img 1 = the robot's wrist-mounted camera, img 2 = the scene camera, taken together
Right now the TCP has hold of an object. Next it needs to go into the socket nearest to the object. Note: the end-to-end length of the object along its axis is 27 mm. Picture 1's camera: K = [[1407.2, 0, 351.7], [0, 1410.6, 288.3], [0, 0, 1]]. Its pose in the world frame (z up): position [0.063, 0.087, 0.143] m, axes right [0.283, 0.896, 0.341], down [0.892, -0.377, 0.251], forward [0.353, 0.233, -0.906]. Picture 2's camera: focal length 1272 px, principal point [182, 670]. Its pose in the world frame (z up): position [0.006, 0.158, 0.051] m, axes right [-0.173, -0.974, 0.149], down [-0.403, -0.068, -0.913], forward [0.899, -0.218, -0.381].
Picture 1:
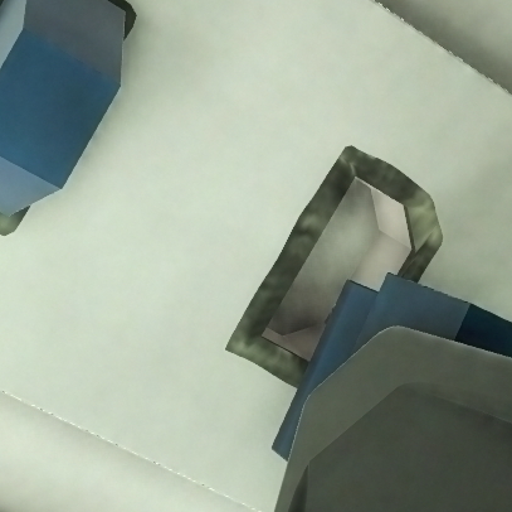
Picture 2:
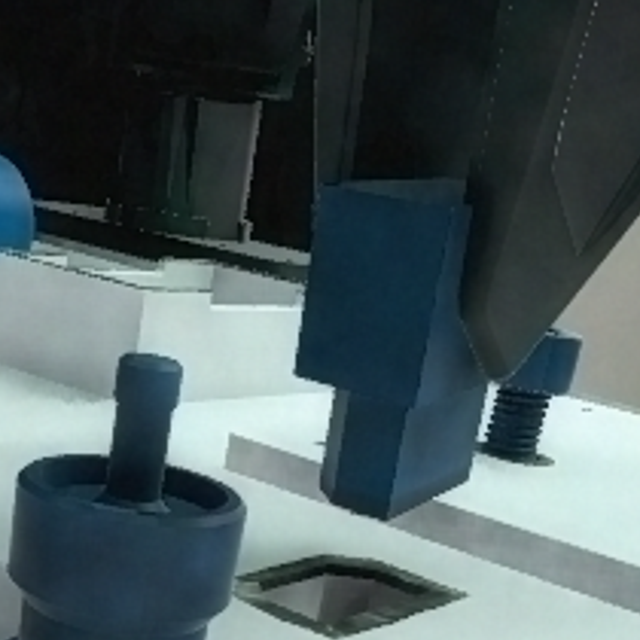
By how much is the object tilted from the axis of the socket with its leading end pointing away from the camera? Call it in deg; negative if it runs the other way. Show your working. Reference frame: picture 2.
If it were straight, the object would be seen about 77° from end-on
It's seen about 72° from end-on
Its back end leans 77 - 72 = 5° toward the camera, so its leading end points away from the camera
=> 5
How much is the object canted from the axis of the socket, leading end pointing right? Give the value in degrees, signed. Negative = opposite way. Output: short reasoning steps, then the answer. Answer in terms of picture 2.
Leading end at [388, 487]
20 mm back along its center line: [427, 271]
If it were straight, that would be at [435, 270]
The difference has a component of 7.5 px left
At about 11.38 px/mm, that's 7.5 / 11.38 = 0.7 mm
Its back end leans asin(0.7 / 20) = 2° that way, so its leading end points right
=> 2
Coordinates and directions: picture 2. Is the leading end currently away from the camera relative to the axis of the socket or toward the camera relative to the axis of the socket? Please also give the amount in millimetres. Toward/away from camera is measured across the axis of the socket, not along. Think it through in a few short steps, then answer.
Picture 2: leading end at [388, 487], socket at [337, 589]
Picture 1: leading end at [348, 380], socket at [347, 279]
Let g be the gap along the axis, d the offset away from picture 2's camera, and s the offset to the right in picture 2
s ≈ 2.6 mm
In picture 2 it looks 10.4 mm out along the axis: 0.95 g + 0.3 d = 10.4
In picture 1 it looks 7.8 mm across the axis (down is positive): 0.82 d + 0.58 s = 7.8
Solving: g = 8.5 mm, d = 7.7 mm
=> away, 7.7 mm
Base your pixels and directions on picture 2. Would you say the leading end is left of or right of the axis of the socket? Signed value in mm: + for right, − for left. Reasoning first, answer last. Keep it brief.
Leading end at [388, 487], socket at [337, 589]
Gap along the axis ≈ 8.5 mm
Pushed straight in, it lands at [369, 571]
Its miss has a component of 27.5 px right
Scale that way ≈ 10.58 px/mm
Offset = 27.5 / 10.58 = 2.6 mm
=> 2.6
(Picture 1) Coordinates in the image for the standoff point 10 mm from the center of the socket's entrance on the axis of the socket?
[384, 305]
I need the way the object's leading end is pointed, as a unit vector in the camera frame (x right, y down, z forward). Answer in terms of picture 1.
[-0.38, -0.16, 0.91]
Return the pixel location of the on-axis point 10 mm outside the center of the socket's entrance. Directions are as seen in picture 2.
[359, 484]
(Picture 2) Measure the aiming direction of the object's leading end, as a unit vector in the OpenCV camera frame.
[-0.10, 0.88, 0.46]
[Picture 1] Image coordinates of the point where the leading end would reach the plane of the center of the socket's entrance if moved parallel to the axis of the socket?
[319, 354]
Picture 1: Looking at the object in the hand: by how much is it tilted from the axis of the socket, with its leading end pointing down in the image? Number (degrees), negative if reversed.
5
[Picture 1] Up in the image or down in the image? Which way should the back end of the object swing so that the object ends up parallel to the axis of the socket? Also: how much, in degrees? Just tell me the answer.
down, 5°
